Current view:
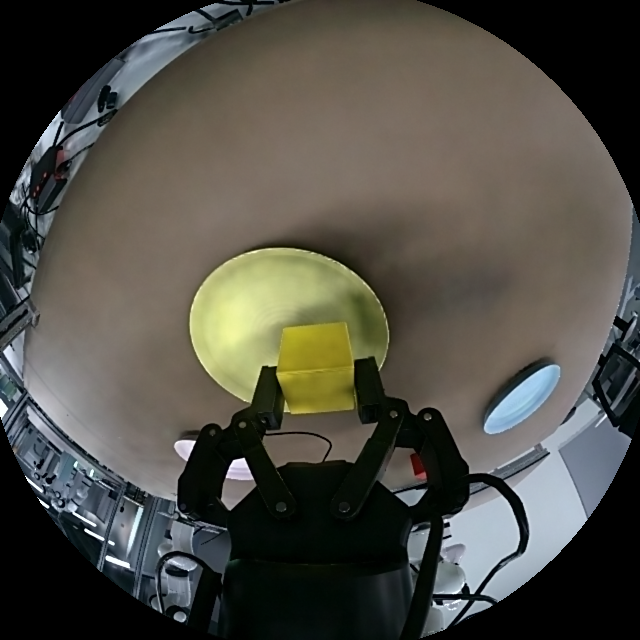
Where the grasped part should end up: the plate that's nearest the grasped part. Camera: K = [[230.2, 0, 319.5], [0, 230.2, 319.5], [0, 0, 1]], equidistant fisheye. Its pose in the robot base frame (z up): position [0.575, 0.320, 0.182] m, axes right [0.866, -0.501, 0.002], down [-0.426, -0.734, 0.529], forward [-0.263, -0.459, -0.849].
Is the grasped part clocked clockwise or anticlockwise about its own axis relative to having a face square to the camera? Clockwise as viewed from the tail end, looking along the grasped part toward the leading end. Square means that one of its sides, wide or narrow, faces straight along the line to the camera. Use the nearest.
anticlockwise
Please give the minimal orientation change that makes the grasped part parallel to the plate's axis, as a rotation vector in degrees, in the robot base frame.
[-3, 1, 0]
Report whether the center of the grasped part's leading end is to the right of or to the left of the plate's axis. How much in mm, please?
right, 28 mm
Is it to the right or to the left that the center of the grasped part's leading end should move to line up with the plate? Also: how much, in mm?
left, 28 mm
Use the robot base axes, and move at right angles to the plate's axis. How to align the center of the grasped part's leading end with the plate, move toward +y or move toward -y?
+y
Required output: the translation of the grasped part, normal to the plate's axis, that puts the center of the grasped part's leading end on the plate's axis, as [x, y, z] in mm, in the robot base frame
[-30.8, 5.7, 0.0]
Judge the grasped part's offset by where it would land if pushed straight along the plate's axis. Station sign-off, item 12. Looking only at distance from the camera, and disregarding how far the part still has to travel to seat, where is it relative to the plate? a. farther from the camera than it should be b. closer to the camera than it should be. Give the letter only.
b
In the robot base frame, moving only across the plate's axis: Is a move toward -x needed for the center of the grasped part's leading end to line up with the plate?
yes
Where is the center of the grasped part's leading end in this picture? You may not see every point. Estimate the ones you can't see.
(317, 347)
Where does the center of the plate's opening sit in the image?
(284, 351)
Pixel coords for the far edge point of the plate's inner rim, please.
(282, 410)
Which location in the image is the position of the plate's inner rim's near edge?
(291, 250)
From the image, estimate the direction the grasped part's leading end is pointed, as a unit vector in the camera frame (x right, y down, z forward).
[-0.02, -0.58, 0.82]
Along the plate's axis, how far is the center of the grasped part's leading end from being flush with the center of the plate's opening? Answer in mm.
7 mm
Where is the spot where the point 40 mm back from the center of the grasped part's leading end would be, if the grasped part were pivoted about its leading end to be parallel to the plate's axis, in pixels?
(317, 382)
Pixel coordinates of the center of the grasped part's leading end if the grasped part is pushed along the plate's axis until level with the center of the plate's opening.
(317, 342)
